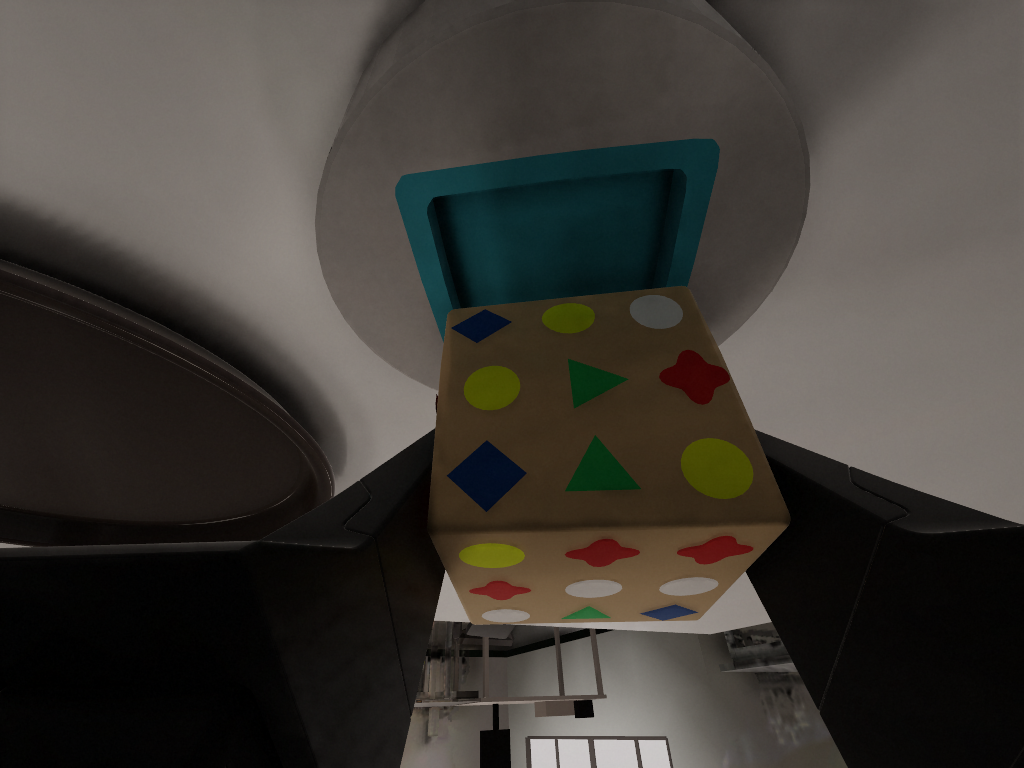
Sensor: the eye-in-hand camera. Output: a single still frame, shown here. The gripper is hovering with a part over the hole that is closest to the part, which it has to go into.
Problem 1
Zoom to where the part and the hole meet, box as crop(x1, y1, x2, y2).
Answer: crop(250, 70, 880, 700)
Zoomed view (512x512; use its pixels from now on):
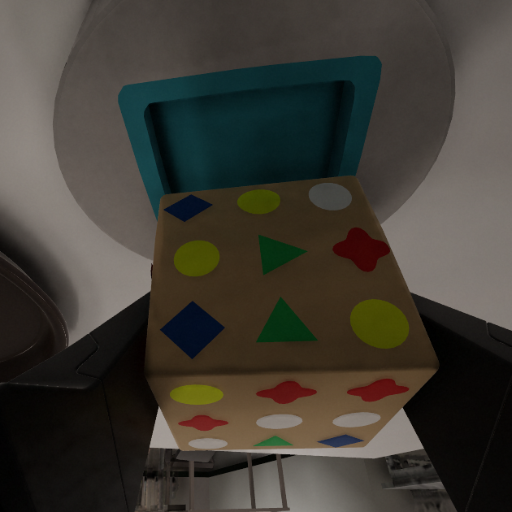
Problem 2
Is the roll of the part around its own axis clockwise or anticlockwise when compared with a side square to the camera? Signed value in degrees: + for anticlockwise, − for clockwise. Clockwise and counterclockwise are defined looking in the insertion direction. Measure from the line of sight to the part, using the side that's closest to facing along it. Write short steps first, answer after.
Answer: Across its leading end, its midline runs from (178, 254) to (342, 240)
Square to the camera, that would run from (179, 257) to (342, 237)
So it's rolled about 3° clockwise
Answer: -3
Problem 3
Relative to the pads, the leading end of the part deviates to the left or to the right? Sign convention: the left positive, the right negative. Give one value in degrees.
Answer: 0
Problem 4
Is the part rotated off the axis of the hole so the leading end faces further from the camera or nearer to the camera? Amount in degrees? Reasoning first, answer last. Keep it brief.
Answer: Leading end at (258, 247)
50 mm back along its center line: (276, 394)
If it were straight, that would be at (280, 399)
The difference has a component of 4.7 px nearer to the camera
At about 1.08 px/mm, that's 4.7 / 1.08 = 4.4 mm
Its back end leans asin(4.4 / 50) = 5° that way, so its leading end points further from the camera
Answer: Further, 5°
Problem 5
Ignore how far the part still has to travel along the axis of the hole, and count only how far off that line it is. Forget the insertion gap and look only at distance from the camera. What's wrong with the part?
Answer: Too far from the camera.
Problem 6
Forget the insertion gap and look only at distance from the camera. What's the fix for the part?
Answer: Move it toward the camera.
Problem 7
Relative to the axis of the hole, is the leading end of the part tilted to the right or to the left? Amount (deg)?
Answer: Right, 1°
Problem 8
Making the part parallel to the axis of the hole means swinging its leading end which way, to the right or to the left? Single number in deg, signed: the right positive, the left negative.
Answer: -1
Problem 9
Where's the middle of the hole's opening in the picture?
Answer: (249, 174)
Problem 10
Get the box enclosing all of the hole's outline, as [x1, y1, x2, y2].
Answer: [136, 74, 359, 240]
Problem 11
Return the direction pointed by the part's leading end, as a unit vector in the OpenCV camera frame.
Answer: [-0.01, -0.75, 0.66]
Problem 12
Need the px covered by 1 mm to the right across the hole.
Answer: 3.1
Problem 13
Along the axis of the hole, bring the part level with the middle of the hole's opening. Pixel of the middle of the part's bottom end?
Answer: (253, 211)
